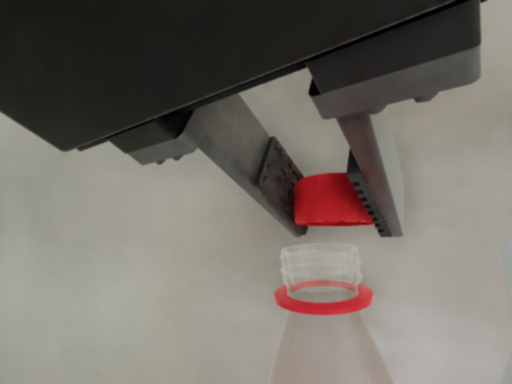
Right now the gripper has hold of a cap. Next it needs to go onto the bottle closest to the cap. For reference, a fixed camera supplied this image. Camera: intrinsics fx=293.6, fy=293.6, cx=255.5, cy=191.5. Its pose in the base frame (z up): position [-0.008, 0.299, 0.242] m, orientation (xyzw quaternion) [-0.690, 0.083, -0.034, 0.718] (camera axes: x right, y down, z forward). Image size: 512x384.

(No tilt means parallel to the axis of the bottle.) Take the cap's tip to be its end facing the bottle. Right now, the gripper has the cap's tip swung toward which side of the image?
Left

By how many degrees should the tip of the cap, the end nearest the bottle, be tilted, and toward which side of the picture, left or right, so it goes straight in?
3° to the right

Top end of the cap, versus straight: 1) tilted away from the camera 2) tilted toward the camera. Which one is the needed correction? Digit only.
2

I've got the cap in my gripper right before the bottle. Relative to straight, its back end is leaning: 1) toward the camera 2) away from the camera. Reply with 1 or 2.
2

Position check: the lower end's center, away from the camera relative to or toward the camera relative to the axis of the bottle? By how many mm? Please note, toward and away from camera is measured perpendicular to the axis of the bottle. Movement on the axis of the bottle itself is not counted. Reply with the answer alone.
away, 12.2 mm

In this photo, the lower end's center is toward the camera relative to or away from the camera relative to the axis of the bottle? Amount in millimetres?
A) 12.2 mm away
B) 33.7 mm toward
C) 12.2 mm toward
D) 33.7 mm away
A

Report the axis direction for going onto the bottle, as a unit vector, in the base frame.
[0.00, 0.00, -1.00]

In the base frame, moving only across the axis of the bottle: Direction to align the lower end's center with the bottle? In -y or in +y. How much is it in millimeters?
-y, 8.7 mm

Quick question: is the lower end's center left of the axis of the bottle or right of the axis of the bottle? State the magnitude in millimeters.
right, 6.7 mm

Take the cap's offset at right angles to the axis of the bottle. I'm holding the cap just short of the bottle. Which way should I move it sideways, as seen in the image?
Left.

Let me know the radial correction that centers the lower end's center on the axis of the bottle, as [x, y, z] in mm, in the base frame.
[-10.9, -8.7, 0.0]

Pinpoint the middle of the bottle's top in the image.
(318, 248)

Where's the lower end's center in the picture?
(336, 223)

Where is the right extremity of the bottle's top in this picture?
(358, 247)

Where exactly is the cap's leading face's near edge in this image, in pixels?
(337, 220)

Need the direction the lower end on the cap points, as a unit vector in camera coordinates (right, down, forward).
[-0.01, 0.98, -0.17]

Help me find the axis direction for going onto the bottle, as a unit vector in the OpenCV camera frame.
[0.07, 1.00, -0.03]

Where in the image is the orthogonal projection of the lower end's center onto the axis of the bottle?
(316, 228)

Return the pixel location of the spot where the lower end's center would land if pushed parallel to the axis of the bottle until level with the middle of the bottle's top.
(337, 242)

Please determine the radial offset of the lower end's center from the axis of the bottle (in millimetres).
13.9 mm
